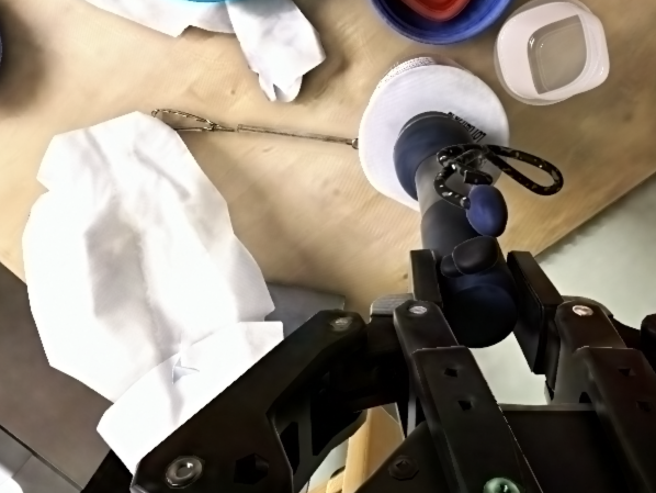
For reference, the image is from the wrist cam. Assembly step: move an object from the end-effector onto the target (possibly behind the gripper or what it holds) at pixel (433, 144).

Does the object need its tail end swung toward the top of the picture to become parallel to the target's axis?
yes

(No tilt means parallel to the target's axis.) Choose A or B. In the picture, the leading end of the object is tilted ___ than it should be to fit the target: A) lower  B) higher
B

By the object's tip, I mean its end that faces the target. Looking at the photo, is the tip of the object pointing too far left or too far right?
It's pointing too far left.

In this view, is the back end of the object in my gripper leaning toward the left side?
No
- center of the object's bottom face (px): [431, 145]
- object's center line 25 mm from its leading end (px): [435, 161]
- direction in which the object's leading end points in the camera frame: [0.00, -0.45, 0.89]
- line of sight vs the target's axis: 13°
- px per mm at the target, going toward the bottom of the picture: 1.8
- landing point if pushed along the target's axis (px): [430, 143]
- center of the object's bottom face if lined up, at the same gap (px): [434, 146]
